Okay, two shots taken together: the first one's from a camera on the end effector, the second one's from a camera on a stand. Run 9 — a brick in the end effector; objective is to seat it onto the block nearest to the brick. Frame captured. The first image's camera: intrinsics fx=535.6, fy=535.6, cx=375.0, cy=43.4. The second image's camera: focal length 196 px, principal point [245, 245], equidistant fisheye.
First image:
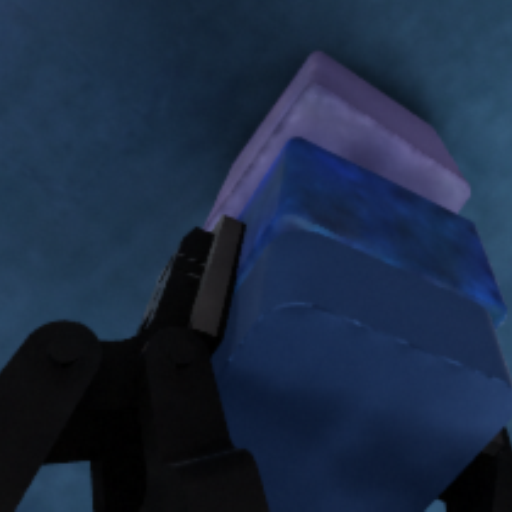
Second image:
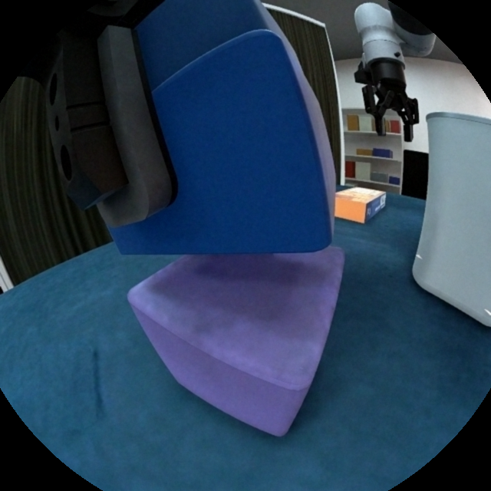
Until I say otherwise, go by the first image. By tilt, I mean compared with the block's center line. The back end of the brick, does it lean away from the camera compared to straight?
Yes

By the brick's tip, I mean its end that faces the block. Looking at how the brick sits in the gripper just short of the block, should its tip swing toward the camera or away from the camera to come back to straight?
Its tip should swing 11° away from the camera.

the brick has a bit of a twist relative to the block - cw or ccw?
ccw

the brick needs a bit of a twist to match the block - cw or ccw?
cw

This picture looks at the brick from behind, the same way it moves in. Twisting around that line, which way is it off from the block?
Counterclockwise.

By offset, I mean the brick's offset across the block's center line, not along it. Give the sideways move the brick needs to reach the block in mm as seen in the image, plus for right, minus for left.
+1 mm

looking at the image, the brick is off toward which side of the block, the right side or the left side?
the left side

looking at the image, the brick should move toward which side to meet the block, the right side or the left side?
the right side
